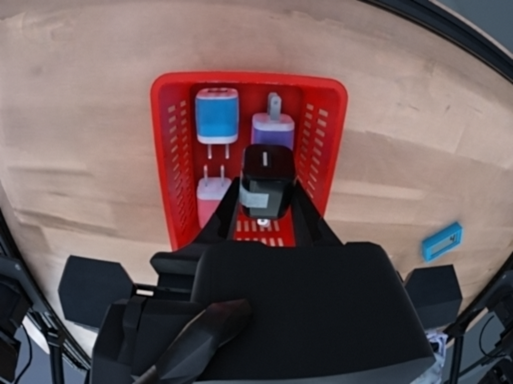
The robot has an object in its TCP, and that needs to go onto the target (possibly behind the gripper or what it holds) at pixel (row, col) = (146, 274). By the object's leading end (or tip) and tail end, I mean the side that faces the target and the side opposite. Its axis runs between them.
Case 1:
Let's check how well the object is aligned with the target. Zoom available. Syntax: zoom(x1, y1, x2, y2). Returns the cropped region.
zoom(180, 90, 320, 230)
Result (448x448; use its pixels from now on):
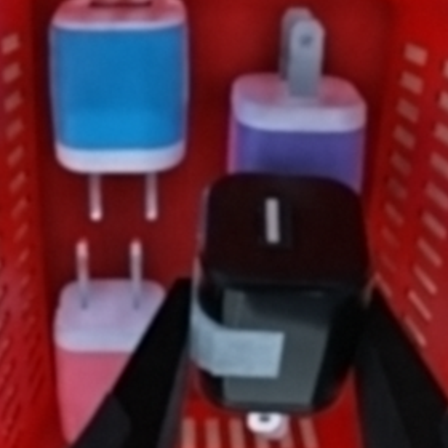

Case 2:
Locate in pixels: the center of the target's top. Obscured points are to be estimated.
(301,182)

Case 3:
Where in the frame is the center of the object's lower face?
(275,239)

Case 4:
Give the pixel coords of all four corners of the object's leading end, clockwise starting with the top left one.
(221,165), (345,172), (321,303), (214,298)

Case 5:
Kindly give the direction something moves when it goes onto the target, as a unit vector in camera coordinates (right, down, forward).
[-0.07, -0.53, 0.84]

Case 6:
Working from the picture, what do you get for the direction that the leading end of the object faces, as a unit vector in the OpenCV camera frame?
[0.00, -0.75, 0.66]

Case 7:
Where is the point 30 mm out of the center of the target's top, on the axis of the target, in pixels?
(324,247)

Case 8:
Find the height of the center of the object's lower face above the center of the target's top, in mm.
6.5

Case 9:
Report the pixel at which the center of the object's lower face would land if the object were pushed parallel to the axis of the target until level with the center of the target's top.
(272,225)

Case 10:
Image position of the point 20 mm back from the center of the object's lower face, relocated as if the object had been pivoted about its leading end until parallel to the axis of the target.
(286,287)

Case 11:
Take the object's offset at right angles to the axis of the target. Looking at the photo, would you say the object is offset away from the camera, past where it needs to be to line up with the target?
Yes

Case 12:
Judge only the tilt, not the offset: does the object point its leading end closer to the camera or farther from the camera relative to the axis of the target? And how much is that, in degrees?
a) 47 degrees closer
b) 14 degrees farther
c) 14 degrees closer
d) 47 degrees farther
c

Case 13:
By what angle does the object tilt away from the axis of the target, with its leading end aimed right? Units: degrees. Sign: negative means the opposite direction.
8

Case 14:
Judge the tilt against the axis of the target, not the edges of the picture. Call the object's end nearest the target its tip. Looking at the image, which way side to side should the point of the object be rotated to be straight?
Left

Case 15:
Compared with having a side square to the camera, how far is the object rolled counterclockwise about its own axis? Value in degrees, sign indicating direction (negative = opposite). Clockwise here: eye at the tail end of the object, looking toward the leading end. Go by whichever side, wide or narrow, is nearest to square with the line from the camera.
-6
